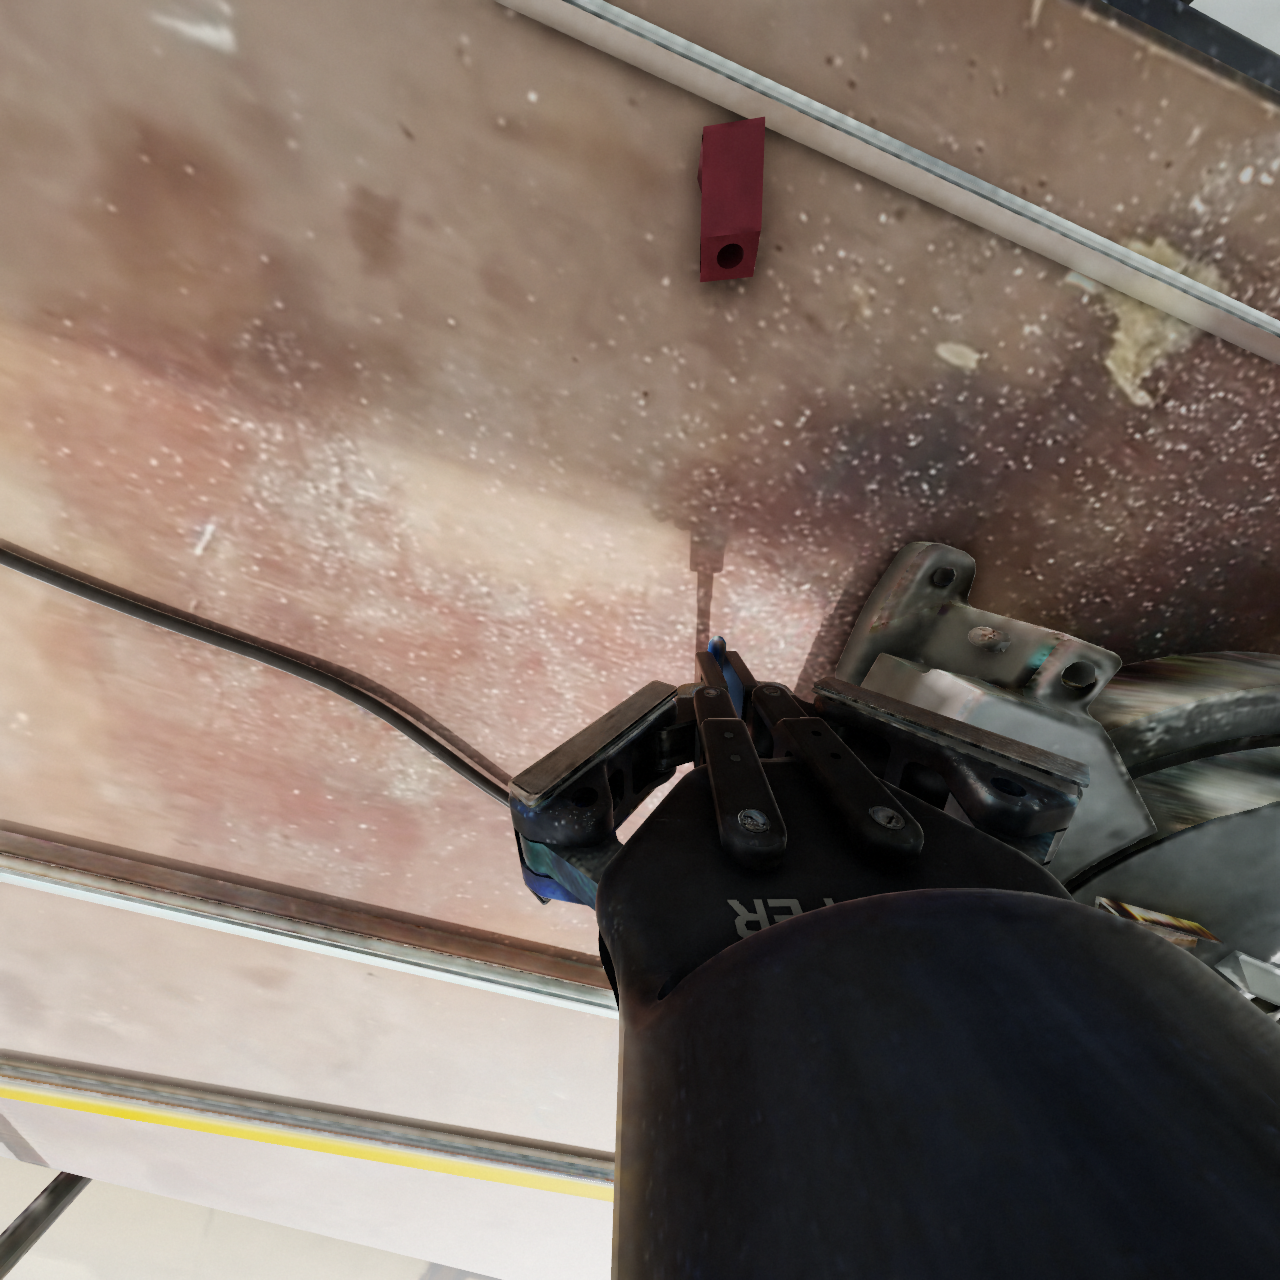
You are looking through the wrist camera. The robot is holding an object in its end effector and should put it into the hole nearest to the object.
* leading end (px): (718, 638)
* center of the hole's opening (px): (730, 256)
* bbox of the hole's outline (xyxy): [716, 243, 743, 268]
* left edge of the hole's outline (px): (716, 258)
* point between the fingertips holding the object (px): (714, 670)
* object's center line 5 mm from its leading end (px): (717, 648)
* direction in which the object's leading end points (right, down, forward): [-0.02, -0.88, -0.48]
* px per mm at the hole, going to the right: 2.6
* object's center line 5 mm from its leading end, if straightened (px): (717, 649)
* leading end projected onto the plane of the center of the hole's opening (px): (729, 256)
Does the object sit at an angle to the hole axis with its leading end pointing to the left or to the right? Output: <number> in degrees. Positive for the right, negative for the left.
+3
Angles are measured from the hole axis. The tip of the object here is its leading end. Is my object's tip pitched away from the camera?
No.
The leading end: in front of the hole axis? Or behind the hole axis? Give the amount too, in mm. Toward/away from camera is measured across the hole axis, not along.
in front, 0.1 mm
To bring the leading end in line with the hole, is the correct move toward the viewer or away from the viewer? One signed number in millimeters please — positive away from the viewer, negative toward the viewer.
+0.1
